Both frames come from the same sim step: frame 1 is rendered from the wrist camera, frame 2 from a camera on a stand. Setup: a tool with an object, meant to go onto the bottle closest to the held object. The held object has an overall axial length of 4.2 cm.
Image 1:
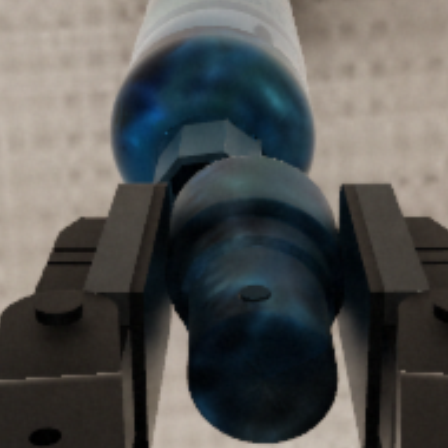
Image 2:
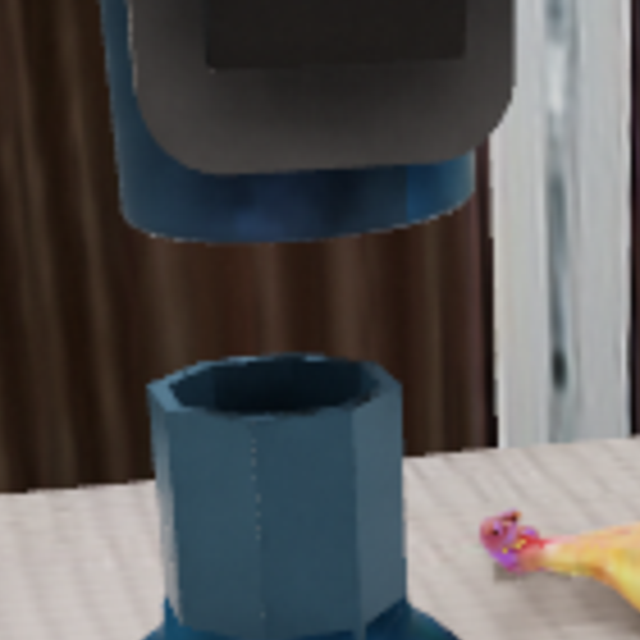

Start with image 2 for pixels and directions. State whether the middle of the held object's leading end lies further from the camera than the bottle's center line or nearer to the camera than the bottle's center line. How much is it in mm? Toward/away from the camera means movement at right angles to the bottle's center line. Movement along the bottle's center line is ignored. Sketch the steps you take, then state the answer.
Image 2: leading end at (300, 209), bottle at (271, 383)
Image 1: leading end at (253, 230), bottle at (209, 207)
Let g be the gap along the axis, d the offset away from image 2's camera, and s the offset to the right in image 2
s ≈ 2.8 mm
In image 2 it looks 11.7 mm out along the axis: 0.96 g + 0.27 d = 11.7
In image 1 it looks 6.7 mm across the axis (right is positive): -1.0 d + 0.01 s = 6.7
Solving: g = 14.1 mm, d = -6.7 mm
Answer: 6.7 mm nearer
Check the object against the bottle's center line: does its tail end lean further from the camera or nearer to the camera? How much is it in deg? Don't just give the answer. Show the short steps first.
If it were straight, the object would be seen about 79° from end-on
It's seen about 80° from end-on
Its tail end leans 80 - 79 = 1° further from the camera, so its leading end points nearer to the camera
Answer: 1 degree further
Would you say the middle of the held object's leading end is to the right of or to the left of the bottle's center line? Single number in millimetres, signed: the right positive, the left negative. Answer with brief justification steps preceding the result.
Leading end at (300, 209), bottle at (271, 383)
Gap along the axis ≈ 14.1 mm
Pushed straight on, it lands at (311, 407)
Its miss has a component of 37.8 px to the right
Scale that way ≈ 13.71 px/mm
Offset = 37.8 / 13.71 = 2.8 mm
Answer: 2.8
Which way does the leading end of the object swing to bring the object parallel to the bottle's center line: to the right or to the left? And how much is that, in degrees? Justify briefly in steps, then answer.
Leading end at (300, 209)
10 mm back along its center line: (290, 57)
If it were straight, that would be at (291, 57)
The difference has a component of 1.8 px to the left
At about 15.05 px/mm, that's 1.8 / 15.05 = 0.1 mm
Its tail end leans asin(0.1 / 10) = 1° that way, so its leading end points to the right
Answer: 1 degree left
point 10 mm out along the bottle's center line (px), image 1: (207, 232)
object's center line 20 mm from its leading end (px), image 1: (253, 292)
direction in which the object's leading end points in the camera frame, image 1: [-0.01, -0.35, 0.93]
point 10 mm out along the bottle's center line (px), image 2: (263, 249)
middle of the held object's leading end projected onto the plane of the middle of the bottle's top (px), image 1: (252, 194)
